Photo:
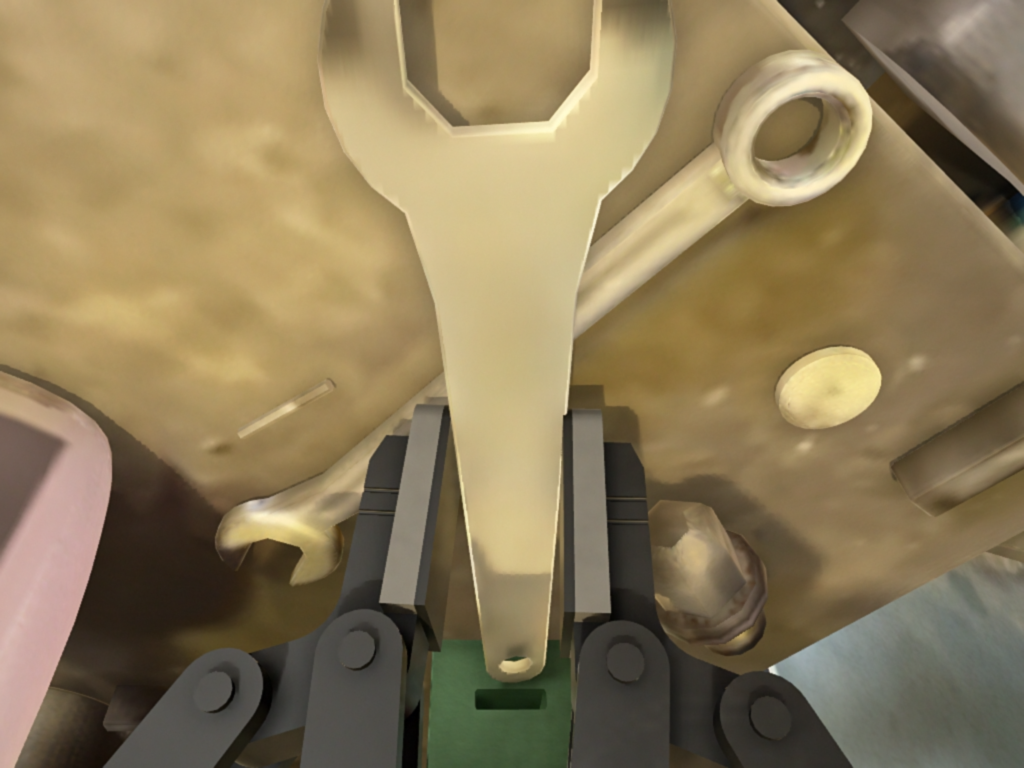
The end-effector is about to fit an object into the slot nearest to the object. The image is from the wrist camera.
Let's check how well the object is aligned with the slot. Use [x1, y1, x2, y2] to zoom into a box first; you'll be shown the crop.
[440, 560, 610, 730]
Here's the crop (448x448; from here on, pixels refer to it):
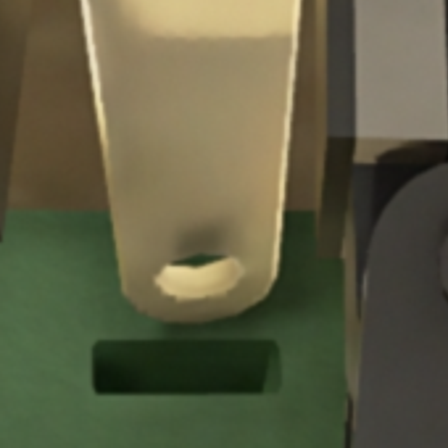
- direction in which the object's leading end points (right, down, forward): [0.02, 0.75, 0.67]
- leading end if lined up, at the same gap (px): (187, 360)
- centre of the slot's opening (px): (186, 366)
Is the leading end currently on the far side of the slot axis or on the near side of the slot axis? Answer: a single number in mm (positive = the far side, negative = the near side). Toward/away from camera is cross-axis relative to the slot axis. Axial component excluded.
5.1
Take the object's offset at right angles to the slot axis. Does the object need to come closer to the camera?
Yes.
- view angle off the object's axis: 26°
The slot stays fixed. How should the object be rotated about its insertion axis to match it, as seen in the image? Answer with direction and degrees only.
clockwise 4 degrees
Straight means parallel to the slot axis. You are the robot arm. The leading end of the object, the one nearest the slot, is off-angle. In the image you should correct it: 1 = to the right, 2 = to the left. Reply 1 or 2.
2
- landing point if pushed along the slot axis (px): (198, 316)
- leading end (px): (199, 310)
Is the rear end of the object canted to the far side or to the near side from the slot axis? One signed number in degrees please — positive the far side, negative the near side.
0
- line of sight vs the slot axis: 24°
